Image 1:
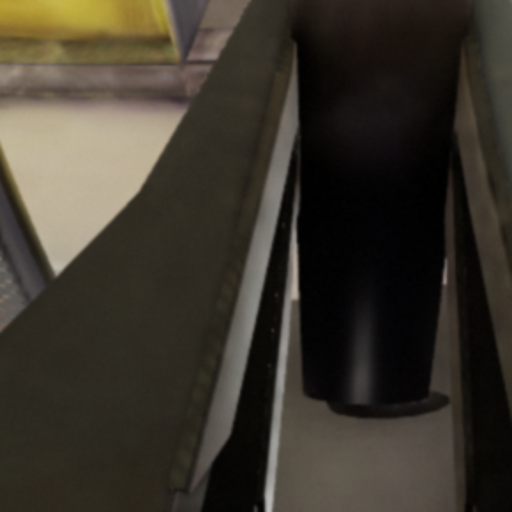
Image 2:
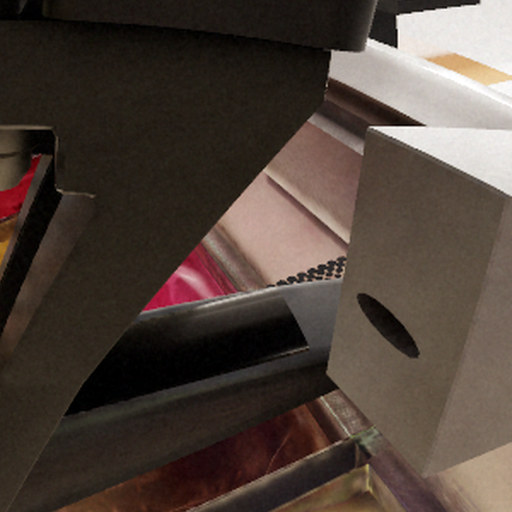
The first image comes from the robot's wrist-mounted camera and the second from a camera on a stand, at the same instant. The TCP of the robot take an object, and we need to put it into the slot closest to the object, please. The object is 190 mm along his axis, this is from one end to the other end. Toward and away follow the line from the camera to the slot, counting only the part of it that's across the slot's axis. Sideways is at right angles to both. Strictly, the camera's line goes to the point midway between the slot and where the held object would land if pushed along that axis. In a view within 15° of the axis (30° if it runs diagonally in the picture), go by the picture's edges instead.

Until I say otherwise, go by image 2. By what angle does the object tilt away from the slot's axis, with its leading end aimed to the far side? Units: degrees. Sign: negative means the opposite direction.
-15

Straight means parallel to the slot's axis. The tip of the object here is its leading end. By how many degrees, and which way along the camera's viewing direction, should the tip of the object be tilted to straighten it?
15° away from the camera

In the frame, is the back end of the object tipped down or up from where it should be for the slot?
down

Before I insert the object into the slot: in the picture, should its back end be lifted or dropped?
Lifted

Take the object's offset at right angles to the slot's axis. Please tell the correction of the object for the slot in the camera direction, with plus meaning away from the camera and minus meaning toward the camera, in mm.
+3.5 mm

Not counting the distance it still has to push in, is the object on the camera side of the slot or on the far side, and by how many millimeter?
On the camera side, 3.5 mm.
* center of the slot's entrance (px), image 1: [387, 403]
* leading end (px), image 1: [365, 395]
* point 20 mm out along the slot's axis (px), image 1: [366, 361]
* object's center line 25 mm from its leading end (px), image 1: [370, 292]
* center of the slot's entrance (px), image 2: [386, 324]
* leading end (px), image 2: [290, 317]
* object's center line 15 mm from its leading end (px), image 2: [195, 341]
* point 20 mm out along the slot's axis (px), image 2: [286, 345]
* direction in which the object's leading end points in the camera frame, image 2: [0.96, -0.25, 0.14]
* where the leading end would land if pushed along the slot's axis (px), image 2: [393, 297]
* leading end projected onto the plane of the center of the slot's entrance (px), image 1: [386, 434]

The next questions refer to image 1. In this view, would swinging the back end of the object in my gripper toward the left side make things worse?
No

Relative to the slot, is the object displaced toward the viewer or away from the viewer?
Toward the viewer

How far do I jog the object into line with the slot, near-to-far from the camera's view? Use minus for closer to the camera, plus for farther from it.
+5.0 mm
